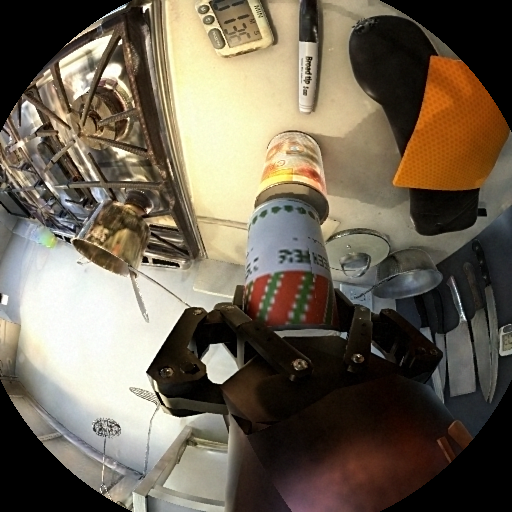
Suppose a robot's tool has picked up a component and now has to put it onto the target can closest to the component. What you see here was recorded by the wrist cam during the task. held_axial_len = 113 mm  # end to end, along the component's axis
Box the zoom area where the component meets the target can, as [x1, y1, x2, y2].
[180, 100, 450, 370]
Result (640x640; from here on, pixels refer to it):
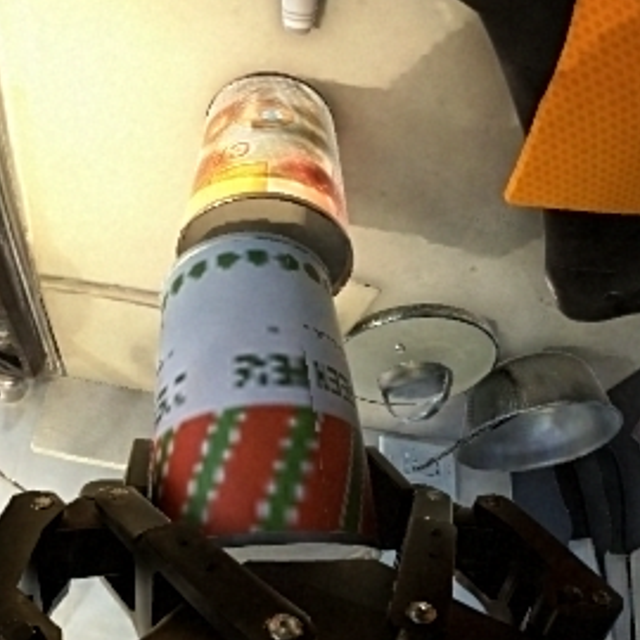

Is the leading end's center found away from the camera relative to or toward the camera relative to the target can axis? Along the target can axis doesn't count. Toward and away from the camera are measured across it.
away

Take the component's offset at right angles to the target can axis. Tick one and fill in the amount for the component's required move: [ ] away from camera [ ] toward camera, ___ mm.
Toward camera, 14.3 mm

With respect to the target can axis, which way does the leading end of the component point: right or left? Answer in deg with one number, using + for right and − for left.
-8

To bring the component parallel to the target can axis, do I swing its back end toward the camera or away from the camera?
away

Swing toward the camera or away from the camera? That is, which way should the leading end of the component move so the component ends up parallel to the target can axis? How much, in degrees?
toward, 6°
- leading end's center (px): (246, 298)
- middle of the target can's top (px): (264, 264)
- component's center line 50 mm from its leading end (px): (254, 398)
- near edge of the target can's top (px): (270, 195)
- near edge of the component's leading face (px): (248, 231)
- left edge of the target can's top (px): (175, 258)
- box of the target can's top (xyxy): [175, 195, 353, 316]
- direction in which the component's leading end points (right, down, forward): [0.03, -0.82, 0.57]
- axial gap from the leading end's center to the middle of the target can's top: 8.1 mm
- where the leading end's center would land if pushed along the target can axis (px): (247, 284)
